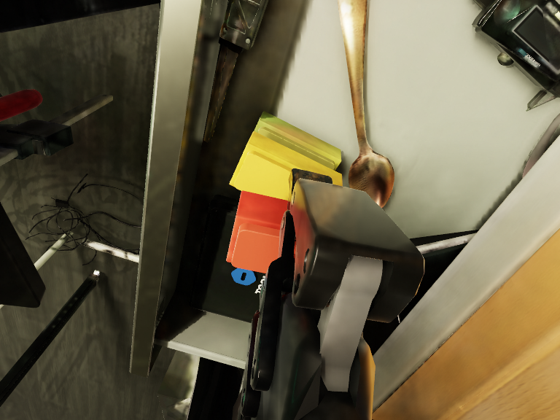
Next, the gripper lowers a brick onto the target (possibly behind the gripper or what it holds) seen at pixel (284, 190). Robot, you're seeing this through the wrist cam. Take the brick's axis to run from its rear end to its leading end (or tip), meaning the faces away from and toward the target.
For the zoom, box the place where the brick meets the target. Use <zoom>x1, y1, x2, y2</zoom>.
<zoom>130, 100, 380, 350</zoom>
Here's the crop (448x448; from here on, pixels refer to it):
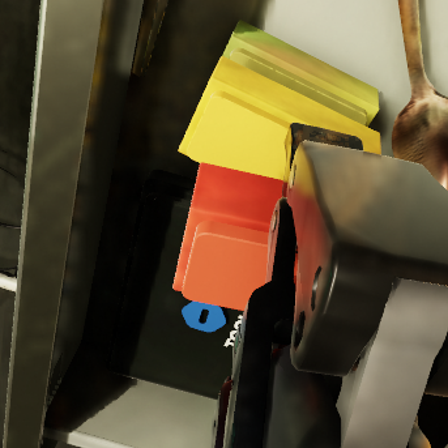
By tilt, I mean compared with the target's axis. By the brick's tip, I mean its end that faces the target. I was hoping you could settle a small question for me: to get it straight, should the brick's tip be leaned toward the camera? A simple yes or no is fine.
No
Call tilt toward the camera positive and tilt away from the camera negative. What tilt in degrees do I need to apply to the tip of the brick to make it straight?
-6°
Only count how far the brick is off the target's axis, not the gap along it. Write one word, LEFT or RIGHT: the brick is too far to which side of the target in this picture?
RIGHT
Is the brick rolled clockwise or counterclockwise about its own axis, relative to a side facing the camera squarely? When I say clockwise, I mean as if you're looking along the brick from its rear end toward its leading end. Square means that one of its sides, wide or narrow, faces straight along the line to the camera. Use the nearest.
clockwise
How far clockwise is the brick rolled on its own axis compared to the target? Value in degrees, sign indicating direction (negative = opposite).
-11
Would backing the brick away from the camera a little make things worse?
No
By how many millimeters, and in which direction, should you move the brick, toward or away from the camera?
1.9 mm away from the camera
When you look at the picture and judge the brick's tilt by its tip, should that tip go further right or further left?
The tip should go further right.
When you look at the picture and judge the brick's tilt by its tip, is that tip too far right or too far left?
The tip is too far left.
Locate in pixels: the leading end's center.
(298, 226)
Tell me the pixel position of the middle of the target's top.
(276, 162)
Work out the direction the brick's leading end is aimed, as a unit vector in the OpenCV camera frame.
[0.05, -0.66, 0.75]
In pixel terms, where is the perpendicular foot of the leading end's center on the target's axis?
(262, 225)
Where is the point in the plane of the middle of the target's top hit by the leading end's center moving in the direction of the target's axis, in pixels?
(307, 163)
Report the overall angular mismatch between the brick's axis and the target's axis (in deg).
8°
